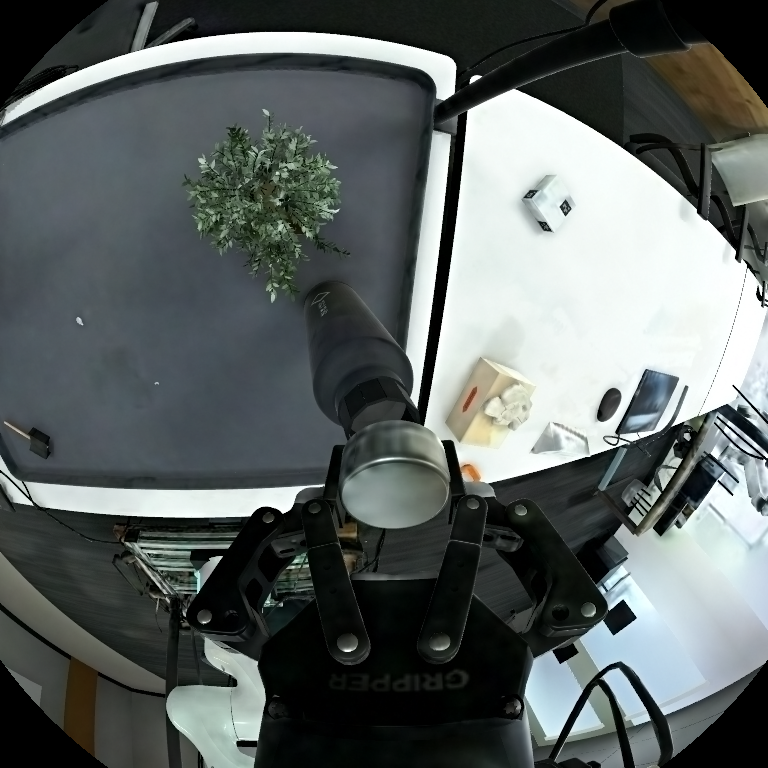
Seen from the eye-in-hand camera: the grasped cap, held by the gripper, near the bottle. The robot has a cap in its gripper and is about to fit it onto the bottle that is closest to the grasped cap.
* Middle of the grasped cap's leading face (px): x=393, y=460
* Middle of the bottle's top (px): x=384, y=431
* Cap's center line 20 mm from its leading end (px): x=395, y=492
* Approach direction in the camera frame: [-0.26, -0.47, 0.84]
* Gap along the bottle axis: 28.4 mm
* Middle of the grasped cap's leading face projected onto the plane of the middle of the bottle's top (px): x=379, y=427
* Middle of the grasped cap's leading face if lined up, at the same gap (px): x=399, y=464
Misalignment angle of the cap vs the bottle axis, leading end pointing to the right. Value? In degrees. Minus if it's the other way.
14
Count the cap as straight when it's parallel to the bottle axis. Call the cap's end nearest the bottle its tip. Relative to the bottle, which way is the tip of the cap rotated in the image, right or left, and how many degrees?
Right, 14 degrees
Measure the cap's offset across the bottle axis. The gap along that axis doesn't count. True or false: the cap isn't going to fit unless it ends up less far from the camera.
False
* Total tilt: 15 deg
